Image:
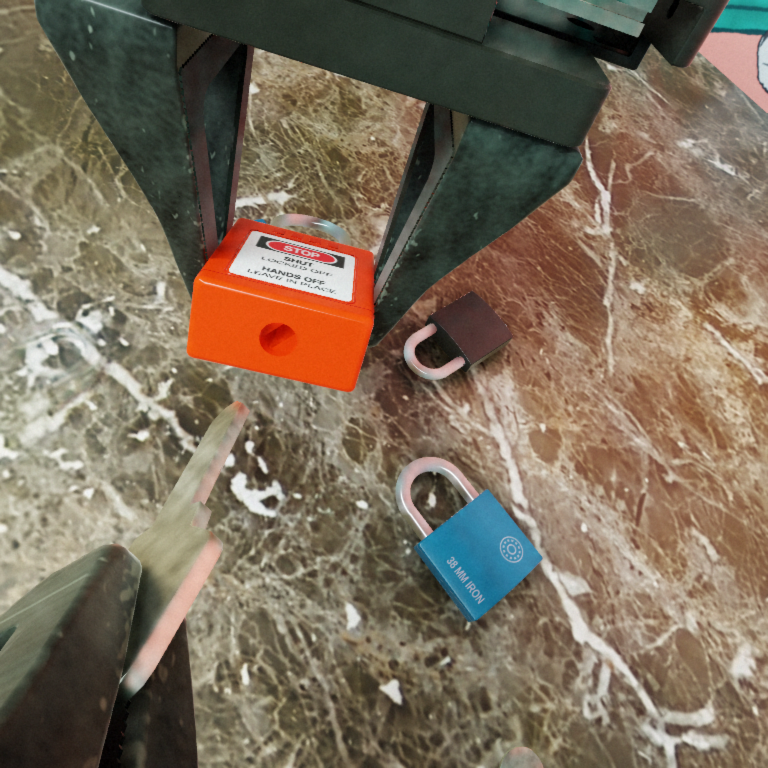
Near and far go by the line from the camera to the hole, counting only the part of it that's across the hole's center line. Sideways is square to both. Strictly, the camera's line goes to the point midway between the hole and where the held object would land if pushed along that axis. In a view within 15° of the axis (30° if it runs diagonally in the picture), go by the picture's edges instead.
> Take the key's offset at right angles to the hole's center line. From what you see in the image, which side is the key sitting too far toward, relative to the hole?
The left
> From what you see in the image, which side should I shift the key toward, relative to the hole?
The right
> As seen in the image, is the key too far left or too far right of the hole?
Too far left
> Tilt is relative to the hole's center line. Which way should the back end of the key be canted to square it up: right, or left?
It should be canted right.
